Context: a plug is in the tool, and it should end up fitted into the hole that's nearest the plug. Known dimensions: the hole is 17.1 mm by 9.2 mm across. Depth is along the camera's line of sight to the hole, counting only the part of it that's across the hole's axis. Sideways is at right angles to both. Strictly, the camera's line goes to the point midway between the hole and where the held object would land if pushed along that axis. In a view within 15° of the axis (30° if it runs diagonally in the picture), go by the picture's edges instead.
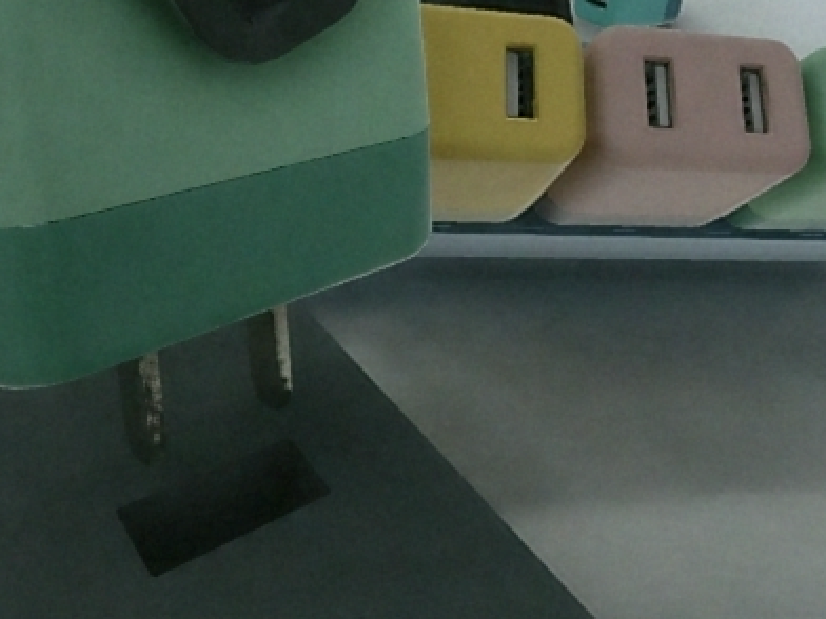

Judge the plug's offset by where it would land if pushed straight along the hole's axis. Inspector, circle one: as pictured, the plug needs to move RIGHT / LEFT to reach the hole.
Right
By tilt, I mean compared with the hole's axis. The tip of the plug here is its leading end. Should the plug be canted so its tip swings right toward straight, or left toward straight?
Left
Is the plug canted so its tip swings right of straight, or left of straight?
Right
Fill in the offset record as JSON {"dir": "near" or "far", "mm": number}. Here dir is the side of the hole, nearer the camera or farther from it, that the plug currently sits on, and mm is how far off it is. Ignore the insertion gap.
{"dir": "far", "mm": 6.3}
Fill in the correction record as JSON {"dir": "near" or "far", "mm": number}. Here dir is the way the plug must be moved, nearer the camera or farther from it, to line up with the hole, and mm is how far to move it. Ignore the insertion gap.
{"dir": "near", "mm": 6.3}
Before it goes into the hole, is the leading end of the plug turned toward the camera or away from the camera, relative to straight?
toward
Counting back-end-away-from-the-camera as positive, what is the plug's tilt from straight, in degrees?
12 degrees
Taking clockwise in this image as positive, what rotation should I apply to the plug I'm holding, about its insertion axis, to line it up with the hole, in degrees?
+3°
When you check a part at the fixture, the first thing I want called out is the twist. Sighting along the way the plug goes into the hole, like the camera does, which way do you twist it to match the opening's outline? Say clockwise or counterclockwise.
clockwise
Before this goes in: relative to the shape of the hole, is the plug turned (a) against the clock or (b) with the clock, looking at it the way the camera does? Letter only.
a
